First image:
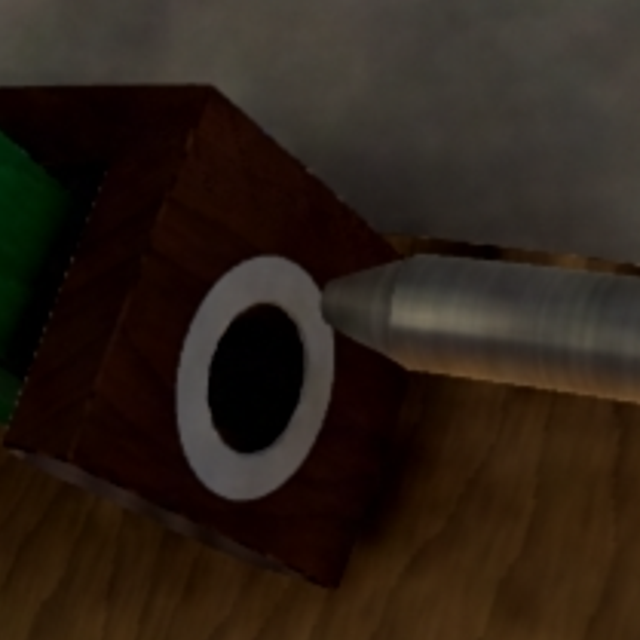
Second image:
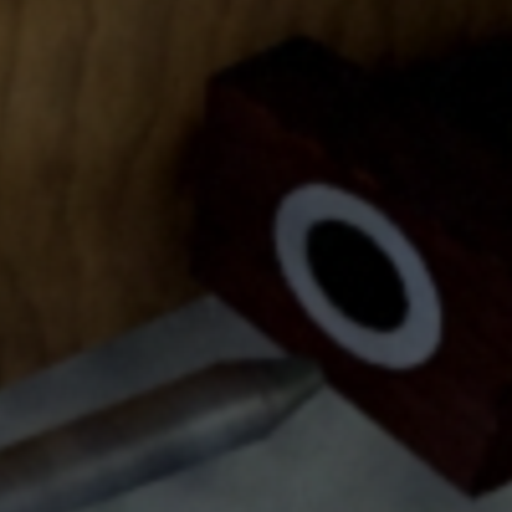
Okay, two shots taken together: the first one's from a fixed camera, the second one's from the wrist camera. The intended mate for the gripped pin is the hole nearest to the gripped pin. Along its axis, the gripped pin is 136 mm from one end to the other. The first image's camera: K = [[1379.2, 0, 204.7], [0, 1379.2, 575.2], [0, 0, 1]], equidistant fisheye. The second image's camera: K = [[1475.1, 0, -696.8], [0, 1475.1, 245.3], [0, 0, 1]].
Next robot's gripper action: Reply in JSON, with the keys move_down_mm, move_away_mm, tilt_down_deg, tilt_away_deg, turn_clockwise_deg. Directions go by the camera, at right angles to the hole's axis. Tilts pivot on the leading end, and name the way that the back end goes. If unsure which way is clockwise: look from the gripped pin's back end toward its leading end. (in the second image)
{"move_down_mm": -7.1, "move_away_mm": -2.8, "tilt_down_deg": 3, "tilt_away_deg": -6, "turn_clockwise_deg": 0}
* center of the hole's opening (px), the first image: [258, 379]
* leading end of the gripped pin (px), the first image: [328, 302]
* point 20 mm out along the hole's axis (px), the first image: [461, 417]
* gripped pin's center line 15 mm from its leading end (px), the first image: [502, 322]
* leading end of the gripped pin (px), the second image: [315, 371]
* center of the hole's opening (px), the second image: [355, 275]
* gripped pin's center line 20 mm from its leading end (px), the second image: [130, 443]
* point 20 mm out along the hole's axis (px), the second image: [182, 353]
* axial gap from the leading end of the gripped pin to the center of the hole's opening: 8 mm
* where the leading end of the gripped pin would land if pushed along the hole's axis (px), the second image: [382, 341]
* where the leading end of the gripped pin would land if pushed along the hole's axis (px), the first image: [253, 291]
